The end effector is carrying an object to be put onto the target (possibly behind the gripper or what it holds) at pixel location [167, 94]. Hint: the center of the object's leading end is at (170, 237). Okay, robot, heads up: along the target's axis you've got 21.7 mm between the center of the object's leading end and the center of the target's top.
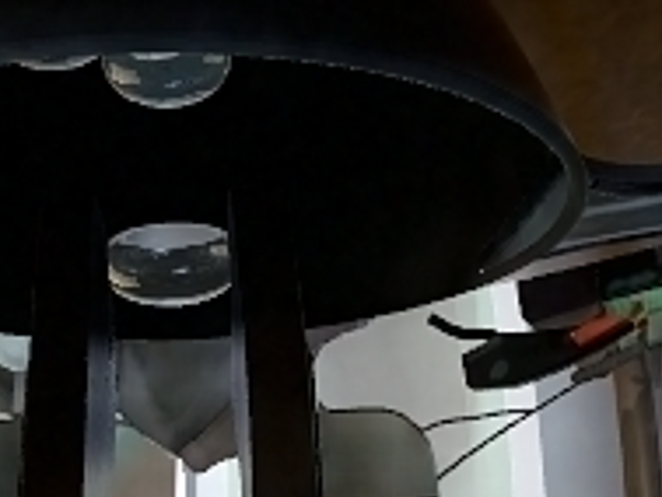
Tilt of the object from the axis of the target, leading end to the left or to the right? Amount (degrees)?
Left, 1°
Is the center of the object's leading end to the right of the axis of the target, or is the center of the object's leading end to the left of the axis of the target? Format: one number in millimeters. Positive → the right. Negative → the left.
0.0
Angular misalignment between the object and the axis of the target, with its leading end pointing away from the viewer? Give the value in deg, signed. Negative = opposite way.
-4
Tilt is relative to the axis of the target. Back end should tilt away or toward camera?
toward
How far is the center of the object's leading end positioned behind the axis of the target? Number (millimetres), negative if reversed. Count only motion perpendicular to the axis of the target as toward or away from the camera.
-0.2
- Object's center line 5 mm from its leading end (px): (171, 273)
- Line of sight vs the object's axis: 75°
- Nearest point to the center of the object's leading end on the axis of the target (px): (170, 237)
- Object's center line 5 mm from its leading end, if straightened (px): (170, 273)
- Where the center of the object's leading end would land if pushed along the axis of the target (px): (167, 93)
